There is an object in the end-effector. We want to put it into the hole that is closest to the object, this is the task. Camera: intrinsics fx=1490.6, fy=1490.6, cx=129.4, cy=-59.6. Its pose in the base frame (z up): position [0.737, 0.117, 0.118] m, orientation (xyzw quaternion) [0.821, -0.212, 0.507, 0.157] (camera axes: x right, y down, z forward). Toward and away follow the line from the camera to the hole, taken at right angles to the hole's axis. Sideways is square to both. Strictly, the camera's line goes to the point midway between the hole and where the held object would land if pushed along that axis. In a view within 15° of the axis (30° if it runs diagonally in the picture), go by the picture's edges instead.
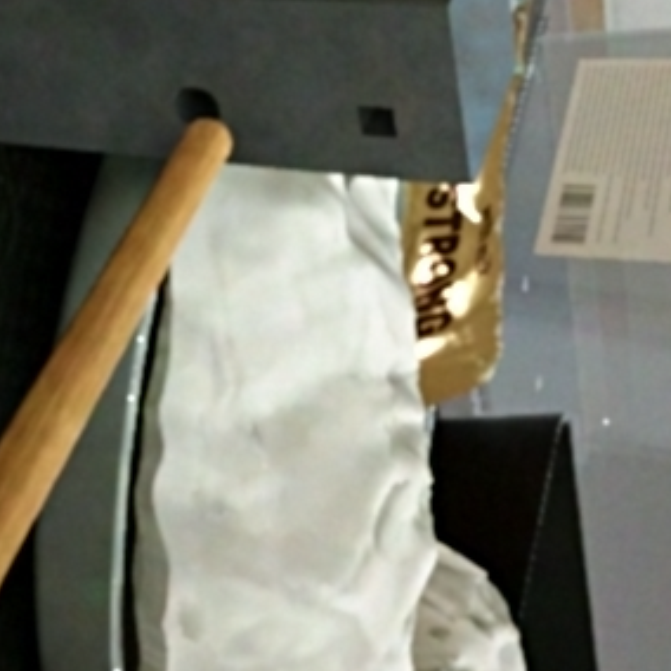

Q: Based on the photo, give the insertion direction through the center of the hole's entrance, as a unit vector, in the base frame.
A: [1.00, 0.00, 0.00]

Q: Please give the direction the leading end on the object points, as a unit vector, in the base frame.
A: [1.00, 0.01, -0.01]

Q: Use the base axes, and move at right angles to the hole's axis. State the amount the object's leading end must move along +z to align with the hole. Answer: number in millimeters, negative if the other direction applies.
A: -6.3

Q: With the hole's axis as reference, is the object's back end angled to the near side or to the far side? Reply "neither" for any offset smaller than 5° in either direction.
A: neither

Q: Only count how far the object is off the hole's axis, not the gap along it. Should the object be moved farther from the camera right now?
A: Yes

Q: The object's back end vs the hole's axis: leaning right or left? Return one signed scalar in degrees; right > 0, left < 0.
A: 1

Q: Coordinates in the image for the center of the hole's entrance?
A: (196, 107)

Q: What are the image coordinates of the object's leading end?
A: (212, 132)

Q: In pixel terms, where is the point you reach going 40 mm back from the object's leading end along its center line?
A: (69, 384)

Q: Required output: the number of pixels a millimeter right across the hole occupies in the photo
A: 8.0

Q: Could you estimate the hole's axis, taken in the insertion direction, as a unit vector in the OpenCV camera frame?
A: [0.40, -0.51, 0.77]

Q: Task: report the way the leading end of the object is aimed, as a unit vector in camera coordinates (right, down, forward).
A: [0.39, -0.51, 0.76]

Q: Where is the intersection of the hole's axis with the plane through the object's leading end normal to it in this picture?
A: (169, 152)

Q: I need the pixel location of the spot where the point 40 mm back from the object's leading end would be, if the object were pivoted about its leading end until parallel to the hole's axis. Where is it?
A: (67, 381)

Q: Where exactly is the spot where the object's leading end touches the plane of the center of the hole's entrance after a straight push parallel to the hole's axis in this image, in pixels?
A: (238, 87)
